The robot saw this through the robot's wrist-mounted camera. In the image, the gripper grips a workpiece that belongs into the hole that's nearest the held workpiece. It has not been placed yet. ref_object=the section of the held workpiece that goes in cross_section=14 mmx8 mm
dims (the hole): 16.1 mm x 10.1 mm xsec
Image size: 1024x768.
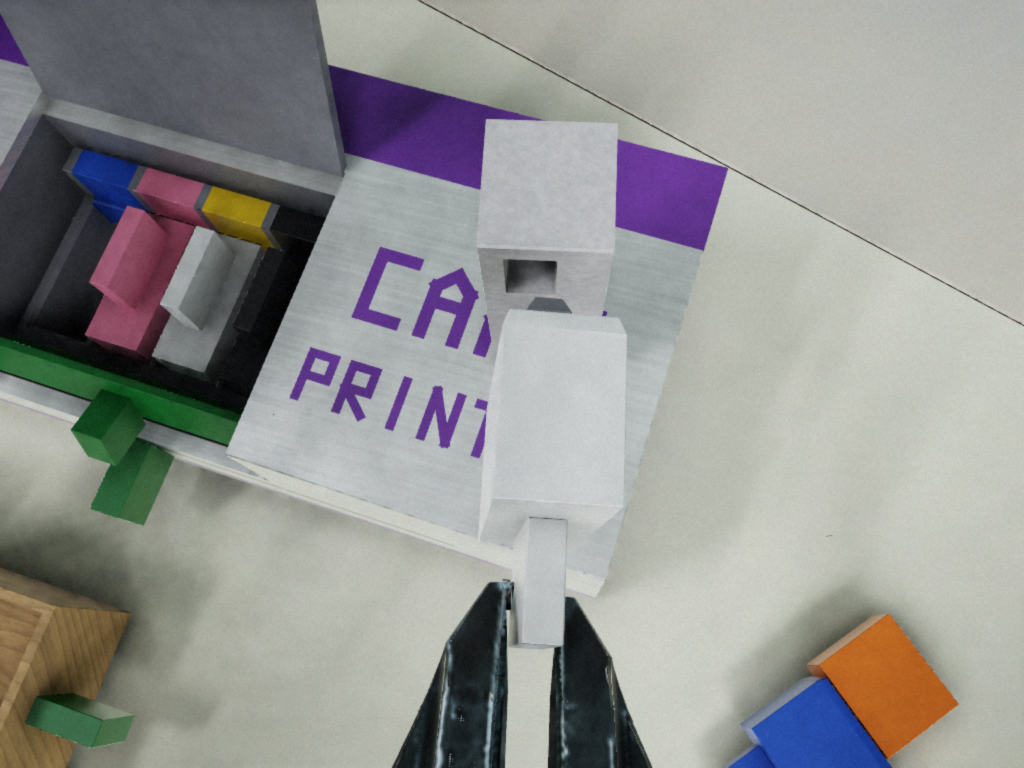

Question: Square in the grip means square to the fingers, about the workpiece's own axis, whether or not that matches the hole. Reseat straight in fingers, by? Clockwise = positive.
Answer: -5°
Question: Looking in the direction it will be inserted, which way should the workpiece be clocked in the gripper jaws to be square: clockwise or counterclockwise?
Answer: Counterclockwise
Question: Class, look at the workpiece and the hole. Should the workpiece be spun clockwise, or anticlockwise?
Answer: anticlockwise
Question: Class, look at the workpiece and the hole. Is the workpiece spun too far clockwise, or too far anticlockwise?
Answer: clockwise
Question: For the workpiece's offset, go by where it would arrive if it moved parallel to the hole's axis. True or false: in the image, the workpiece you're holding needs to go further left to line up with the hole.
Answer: True
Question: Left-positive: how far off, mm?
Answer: -3.1 mm
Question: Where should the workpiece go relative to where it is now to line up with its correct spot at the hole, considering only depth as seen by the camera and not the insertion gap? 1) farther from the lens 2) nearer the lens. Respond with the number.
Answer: 1
